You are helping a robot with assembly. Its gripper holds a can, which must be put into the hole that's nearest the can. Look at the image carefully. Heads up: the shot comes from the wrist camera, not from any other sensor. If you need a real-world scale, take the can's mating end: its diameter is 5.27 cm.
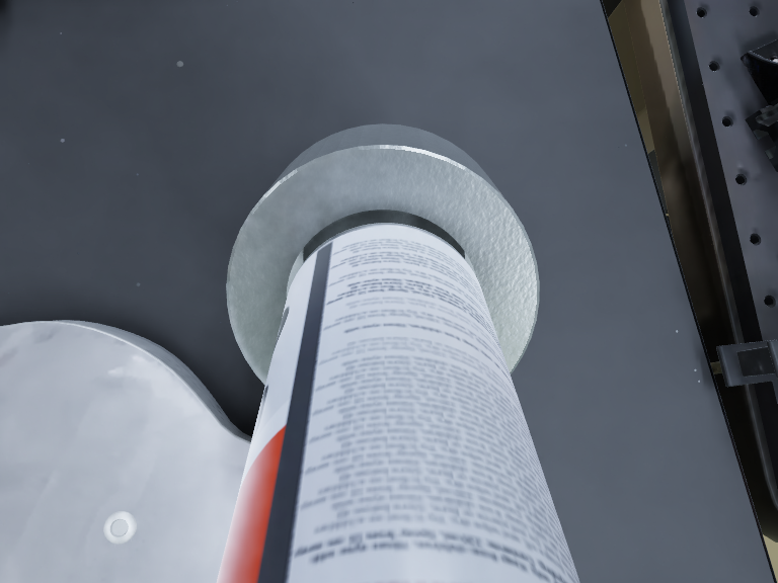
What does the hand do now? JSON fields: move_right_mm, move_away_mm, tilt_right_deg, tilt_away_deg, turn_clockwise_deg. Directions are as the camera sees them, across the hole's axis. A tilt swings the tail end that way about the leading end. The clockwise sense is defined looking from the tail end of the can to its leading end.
{"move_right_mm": -0.6, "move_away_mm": 0.5, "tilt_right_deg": -2, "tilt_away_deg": -6, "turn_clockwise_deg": 0}
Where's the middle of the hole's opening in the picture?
[382, 303]
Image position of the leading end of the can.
[385, 311]
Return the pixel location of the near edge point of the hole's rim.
[384, 209]
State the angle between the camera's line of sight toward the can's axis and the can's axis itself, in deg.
30
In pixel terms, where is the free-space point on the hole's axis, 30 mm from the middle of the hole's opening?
[381, 352]
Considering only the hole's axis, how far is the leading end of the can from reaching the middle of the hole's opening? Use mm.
6 mm
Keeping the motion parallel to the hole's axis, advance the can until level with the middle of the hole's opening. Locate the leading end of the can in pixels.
[385, 302]
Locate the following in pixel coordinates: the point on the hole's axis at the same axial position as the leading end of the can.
[382, 313]
